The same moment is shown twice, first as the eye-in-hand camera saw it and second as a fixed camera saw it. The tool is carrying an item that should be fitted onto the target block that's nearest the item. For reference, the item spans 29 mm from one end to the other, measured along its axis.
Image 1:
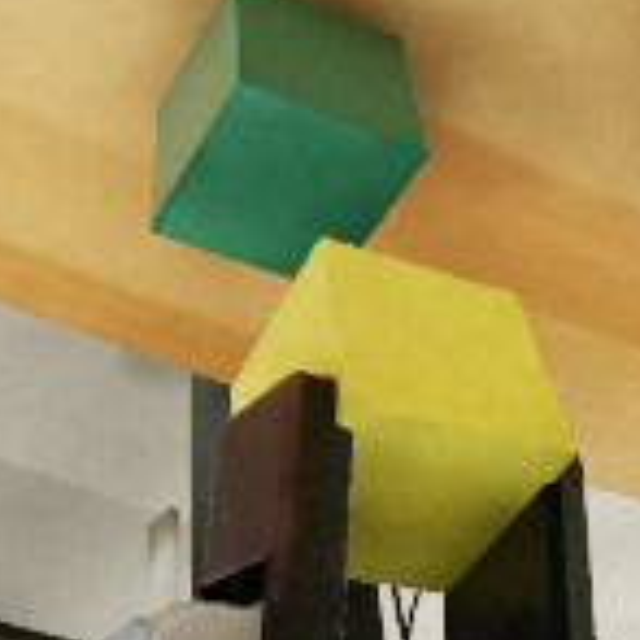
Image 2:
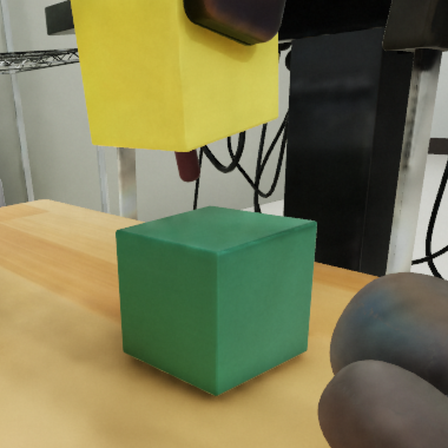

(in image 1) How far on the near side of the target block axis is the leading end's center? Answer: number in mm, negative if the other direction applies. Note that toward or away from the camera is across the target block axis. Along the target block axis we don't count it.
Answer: -12.7
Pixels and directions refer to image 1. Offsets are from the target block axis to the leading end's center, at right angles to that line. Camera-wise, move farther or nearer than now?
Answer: Nearer
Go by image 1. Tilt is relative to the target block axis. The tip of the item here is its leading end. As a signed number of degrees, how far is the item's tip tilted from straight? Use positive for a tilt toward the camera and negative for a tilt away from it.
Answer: -6°
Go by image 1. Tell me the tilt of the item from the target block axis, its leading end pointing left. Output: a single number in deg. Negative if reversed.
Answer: 2
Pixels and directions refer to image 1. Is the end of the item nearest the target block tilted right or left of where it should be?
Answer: left
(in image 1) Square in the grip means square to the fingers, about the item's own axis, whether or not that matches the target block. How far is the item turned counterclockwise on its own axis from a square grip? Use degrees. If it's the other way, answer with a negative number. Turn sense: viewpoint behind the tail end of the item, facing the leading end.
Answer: 2
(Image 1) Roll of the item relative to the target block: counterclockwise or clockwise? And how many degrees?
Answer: 2 deg counterclockwise
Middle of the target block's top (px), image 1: [287, 196]
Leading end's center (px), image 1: [371, 344]
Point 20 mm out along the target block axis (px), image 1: [296, 303]
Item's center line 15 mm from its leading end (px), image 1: [388, 424]
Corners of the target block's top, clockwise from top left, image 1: [237, 79], [435, 154], [330, 293], [146, 233]
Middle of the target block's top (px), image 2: [213, 225]
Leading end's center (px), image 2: [182, 132]
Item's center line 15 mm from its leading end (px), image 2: [176, 57]
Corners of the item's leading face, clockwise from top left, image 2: [90, 145], [179, 117], [279, 118], [186, 153]
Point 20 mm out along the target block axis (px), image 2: [213, 122]
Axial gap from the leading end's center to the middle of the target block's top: 17.3 mm
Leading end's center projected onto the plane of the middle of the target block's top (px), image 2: [183, 211]
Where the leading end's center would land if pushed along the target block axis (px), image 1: [358, 254]
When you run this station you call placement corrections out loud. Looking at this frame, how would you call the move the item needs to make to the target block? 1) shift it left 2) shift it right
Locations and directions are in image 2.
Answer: 2
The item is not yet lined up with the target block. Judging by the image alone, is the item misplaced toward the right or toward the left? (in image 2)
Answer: Toward the left
